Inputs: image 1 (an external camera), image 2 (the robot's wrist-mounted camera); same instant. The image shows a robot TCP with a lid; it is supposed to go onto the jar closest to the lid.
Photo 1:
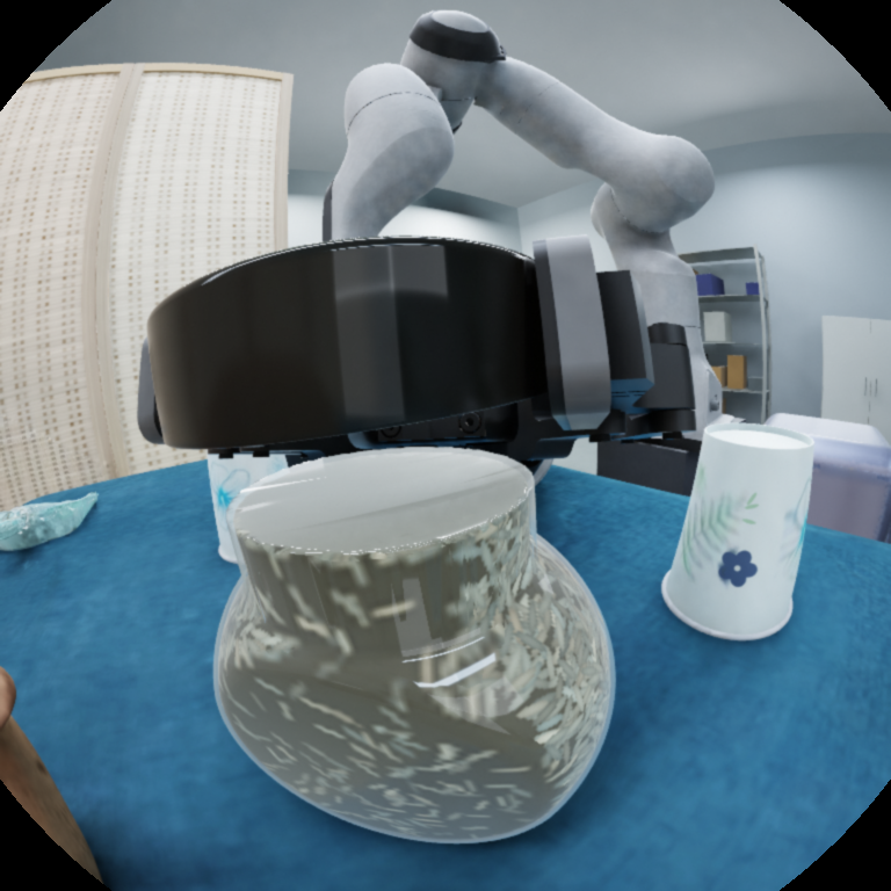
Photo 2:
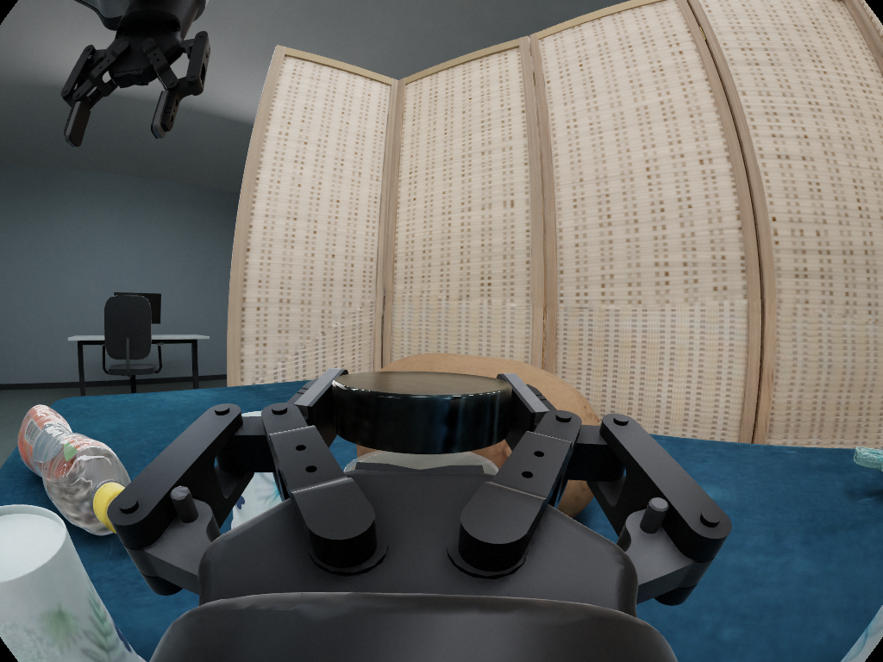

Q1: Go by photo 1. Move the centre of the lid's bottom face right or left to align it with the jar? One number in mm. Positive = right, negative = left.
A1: 1.6
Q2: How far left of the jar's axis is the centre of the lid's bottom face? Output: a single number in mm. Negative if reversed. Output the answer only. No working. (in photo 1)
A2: 1.6
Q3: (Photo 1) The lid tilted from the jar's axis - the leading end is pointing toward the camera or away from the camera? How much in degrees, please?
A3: 0°
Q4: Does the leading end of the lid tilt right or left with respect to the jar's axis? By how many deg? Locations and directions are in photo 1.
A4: right, 2°
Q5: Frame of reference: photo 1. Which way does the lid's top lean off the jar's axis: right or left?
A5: left
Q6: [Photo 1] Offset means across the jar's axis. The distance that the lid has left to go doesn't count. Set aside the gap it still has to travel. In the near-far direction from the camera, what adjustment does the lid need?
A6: Move it farther from the camera.
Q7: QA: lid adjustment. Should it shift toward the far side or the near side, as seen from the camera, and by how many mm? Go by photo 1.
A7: Far side, 3.9 mm
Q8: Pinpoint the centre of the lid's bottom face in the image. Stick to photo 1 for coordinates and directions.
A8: (358, 399)
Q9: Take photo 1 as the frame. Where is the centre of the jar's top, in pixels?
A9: (376, 479)
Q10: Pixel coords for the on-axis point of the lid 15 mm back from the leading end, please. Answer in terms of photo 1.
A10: (347, 311)
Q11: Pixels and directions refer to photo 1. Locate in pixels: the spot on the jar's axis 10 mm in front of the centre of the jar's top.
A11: (370, 427)
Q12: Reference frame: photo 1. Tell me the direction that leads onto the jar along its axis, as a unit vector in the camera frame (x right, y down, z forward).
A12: [0.08, 0.97, 0.22]
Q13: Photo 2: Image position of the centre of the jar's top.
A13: (421, 469)
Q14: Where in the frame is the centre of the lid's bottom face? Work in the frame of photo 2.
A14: (421, 426)
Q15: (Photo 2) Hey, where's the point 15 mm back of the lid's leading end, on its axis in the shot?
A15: (422, 386)
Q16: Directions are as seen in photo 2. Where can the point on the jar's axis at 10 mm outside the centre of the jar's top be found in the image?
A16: (421, 444)
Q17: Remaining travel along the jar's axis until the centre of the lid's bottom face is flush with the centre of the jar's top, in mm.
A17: 15.6 mm
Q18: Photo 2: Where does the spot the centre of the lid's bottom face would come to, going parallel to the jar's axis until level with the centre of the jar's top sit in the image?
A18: (421, 465)
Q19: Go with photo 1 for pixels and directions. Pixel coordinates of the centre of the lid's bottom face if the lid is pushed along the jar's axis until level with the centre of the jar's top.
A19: (369, 487)
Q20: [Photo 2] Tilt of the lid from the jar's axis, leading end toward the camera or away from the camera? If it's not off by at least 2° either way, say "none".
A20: none
